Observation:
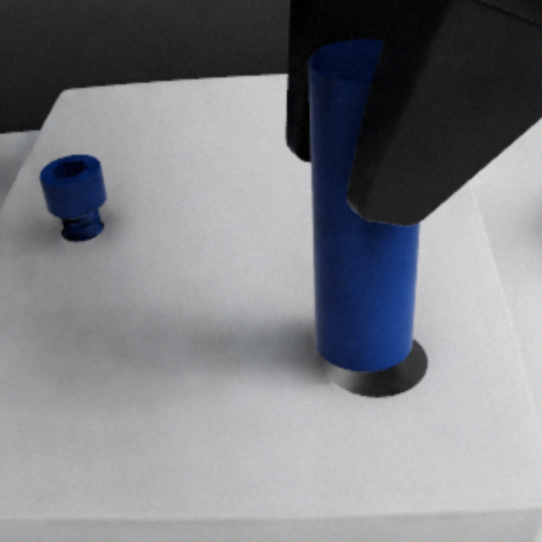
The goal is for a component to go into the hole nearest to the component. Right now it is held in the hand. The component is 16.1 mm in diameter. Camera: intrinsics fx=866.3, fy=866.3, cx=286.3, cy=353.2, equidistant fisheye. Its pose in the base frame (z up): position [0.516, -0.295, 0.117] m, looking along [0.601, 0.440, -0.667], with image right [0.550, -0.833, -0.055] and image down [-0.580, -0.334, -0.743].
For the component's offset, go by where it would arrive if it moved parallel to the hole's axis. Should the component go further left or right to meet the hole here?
right
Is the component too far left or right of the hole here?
left
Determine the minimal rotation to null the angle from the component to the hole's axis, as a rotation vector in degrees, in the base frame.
[0, -3, 0]
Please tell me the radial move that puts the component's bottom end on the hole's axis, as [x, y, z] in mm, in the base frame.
[-0.6, -2.8, 0.0]
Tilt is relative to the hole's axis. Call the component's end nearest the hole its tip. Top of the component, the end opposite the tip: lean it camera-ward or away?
Camera-ward
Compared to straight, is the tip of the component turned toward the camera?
Yes
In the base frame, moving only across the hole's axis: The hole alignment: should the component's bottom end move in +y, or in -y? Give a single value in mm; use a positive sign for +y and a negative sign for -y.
-2.8
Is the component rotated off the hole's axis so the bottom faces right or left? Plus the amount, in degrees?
left, 0.8°
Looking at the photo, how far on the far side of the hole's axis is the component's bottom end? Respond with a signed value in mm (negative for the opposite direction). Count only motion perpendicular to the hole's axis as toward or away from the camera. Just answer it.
1.9
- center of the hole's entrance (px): [376, 360]
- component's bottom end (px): [363, 342]
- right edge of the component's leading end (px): [412, 343]
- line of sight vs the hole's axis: 47.6°
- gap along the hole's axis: 2.3 mm
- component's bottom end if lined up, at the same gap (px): [376, 350]
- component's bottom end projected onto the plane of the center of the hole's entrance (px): [363, 352]
